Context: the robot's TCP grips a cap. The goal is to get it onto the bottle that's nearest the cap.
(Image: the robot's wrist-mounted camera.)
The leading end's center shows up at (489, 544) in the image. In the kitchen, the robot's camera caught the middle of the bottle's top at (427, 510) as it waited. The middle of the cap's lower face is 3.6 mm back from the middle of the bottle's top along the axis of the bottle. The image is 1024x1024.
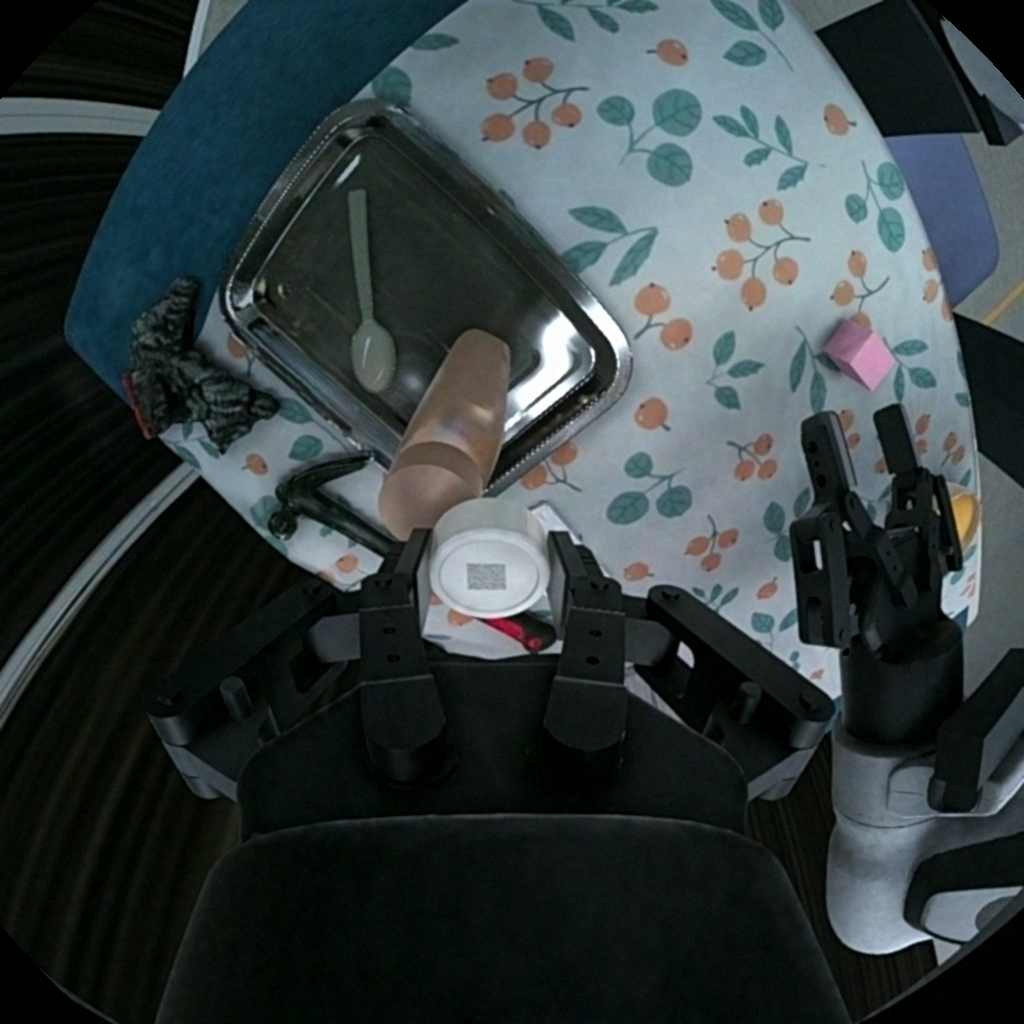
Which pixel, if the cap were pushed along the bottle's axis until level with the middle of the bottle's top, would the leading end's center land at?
(489, 538)

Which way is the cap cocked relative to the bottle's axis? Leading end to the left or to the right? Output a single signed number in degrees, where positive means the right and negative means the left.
-3

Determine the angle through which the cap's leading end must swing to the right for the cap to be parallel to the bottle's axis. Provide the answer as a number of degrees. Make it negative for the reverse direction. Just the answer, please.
3

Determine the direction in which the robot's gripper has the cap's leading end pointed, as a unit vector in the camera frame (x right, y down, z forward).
[-0.04, -0.58, 0.81]

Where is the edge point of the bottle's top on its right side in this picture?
(478, 520)

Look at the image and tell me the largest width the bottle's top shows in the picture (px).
103

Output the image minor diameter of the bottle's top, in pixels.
84

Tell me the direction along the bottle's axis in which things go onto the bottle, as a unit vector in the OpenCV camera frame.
[0.01, -0.56, 0.83]

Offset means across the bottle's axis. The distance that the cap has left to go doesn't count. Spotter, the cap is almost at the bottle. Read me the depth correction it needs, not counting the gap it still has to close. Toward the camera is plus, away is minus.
+7 mm

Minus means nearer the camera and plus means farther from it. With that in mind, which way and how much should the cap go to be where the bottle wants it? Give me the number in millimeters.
-7 mm

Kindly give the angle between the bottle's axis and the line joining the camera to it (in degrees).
36
